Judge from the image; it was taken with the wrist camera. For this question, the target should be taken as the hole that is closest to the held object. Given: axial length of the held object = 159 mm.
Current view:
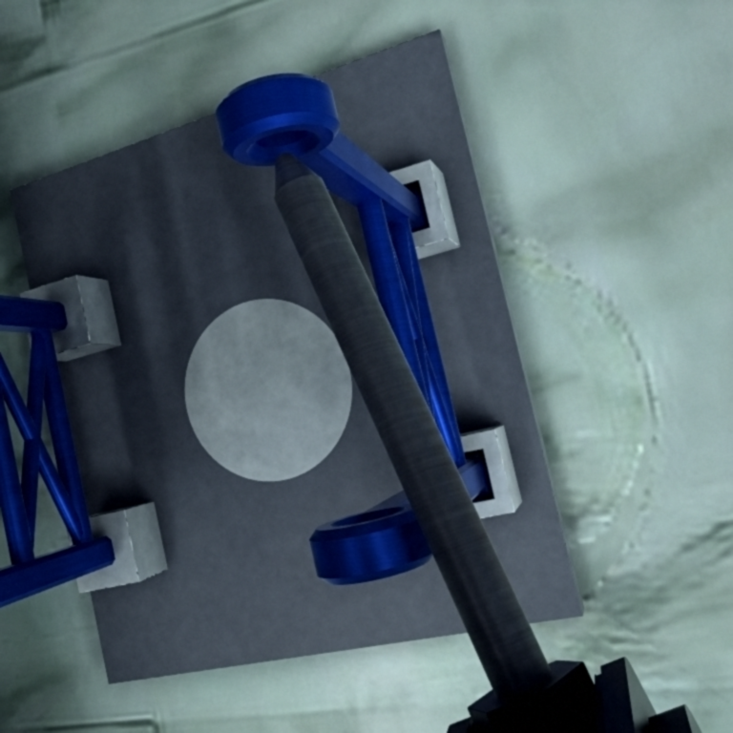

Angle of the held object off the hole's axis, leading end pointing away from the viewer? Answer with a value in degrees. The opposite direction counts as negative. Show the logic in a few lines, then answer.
If it were straight, the held object would be seen about 70° from end-on
It's seen about 61° from end-on
Its rear end leans 70 - 61 = 9° toward the viewer, so its leading end points away from the viewer
So: +9

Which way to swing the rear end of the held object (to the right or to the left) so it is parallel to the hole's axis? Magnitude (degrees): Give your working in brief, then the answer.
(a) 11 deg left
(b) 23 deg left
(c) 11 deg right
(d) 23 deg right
Leading end at (283, 157)
50 mm back along its center line: (369, 346)
If it were straight, that would be at (330, 366)
The difference has a component of 41.6 px to the right
At about 4.49 px/mm, that's 41.6 / 4.49 = 9.3 mm
Its rear end leans asin(9.3 / 50) = 11° that way, so its leading end points to the left
So: a

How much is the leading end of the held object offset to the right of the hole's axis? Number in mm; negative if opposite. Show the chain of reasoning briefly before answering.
Leading end at (283, 157), hole at (283, 146)
Gap along the axis ≈ 3.0 mm
Pushed straight in, it lands at (280, 144)
Its miss has a component of 2.7 px to the left
Scale that way ≈ 4.29 px/mm
Offset = 2.7 / 4.29 = 0.6 mm
So: -0.6

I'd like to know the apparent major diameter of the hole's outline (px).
70 px

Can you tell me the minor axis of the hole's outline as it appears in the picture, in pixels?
25 px

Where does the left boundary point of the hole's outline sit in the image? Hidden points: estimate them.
(248, 153)

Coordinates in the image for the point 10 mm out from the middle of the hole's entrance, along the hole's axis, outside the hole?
(292, 187)

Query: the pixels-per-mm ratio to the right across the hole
4.3
